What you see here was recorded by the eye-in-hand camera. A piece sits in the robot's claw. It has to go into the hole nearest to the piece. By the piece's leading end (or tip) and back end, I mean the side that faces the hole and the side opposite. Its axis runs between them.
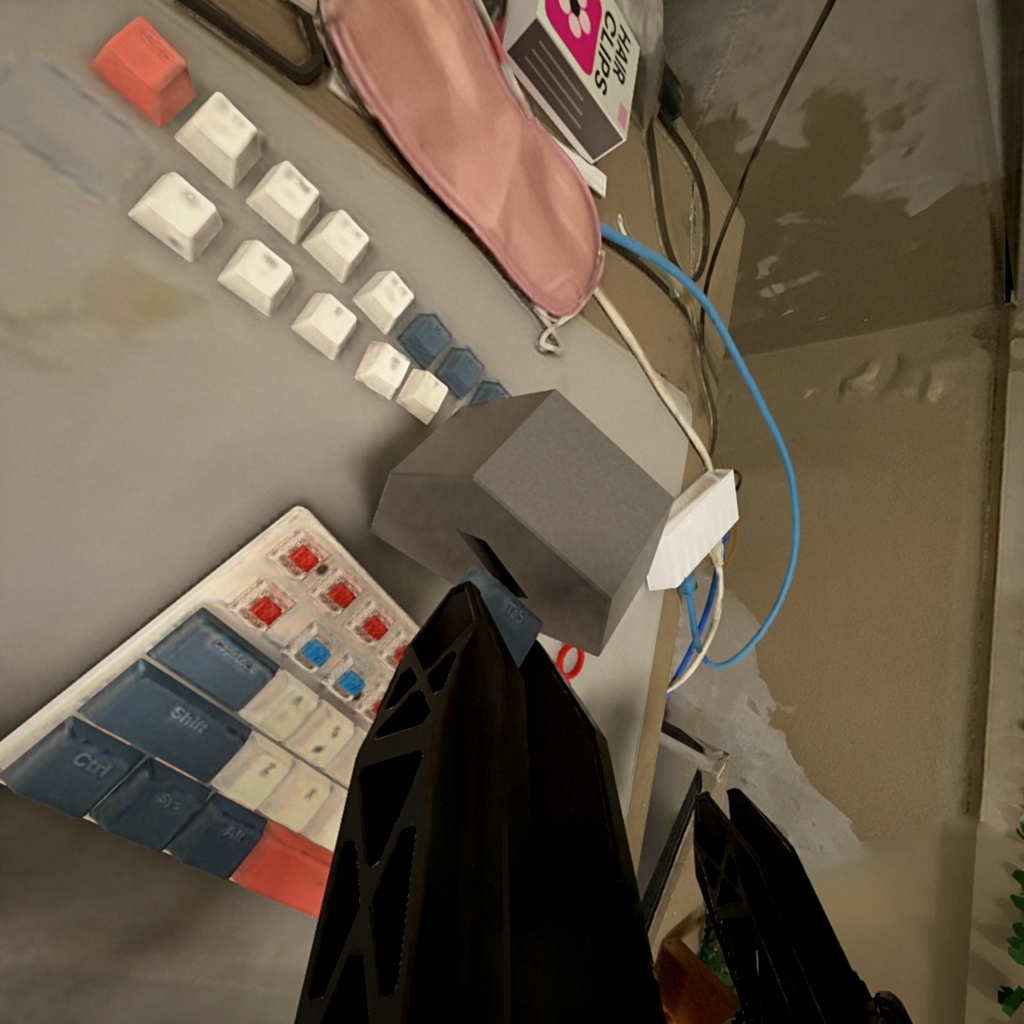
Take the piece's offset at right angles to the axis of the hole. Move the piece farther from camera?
Yes

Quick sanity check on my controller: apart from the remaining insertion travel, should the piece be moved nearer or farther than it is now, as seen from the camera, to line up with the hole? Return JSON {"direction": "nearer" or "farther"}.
{"direction": "farther"}

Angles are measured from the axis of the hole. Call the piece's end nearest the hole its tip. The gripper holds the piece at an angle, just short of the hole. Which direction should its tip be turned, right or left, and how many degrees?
Right, 3.9 degrees

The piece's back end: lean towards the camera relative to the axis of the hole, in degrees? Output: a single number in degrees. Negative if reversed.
-7.5

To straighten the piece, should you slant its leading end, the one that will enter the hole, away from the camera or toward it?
away

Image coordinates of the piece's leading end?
(513, 595)

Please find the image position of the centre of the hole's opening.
(495, 567)

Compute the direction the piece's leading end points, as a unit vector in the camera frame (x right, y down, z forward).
[0.55, -0.77, 0.32]

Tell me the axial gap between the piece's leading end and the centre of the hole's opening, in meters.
0.004

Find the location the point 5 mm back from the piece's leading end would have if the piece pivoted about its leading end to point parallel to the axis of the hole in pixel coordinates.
(502, 610)

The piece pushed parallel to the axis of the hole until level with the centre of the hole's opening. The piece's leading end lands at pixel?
(523, 583)

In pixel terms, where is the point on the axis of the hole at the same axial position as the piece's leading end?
(485, 579)
